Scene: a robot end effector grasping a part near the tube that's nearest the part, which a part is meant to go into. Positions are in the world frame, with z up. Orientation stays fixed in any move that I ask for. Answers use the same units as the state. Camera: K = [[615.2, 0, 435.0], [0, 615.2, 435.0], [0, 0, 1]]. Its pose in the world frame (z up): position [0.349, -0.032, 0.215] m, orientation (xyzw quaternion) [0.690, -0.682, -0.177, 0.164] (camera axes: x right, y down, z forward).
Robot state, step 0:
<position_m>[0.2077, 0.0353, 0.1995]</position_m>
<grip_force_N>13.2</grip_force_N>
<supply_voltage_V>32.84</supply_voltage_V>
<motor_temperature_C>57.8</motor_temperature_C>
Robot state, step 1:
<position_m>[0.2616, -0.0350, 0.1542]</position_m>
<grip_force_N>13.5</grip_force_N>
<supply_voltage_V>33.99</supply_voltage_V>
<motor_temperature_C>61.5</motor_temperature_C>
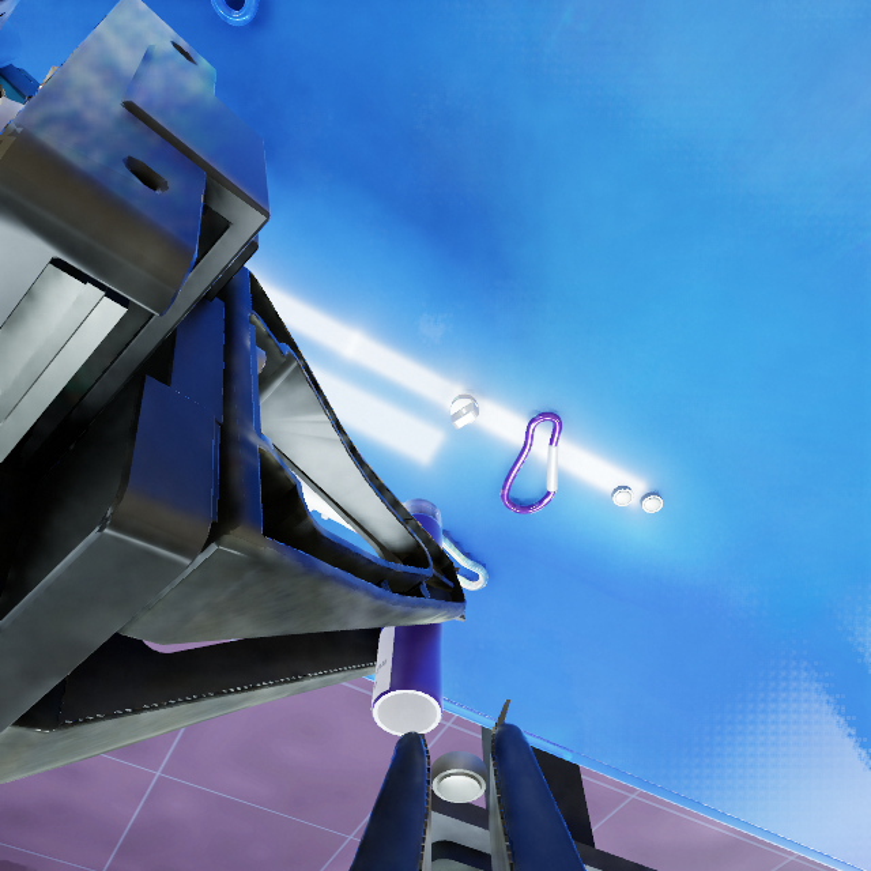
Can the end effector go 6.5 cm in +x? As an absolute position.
[0.3266, -0.0350, 0.1542]
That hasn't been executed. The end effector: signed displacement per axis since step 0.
[0.0539, -0.0703, -0.0453]
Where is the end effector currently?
[0.2616, -0.0350, 0.1542]
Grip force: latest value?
13.5 N
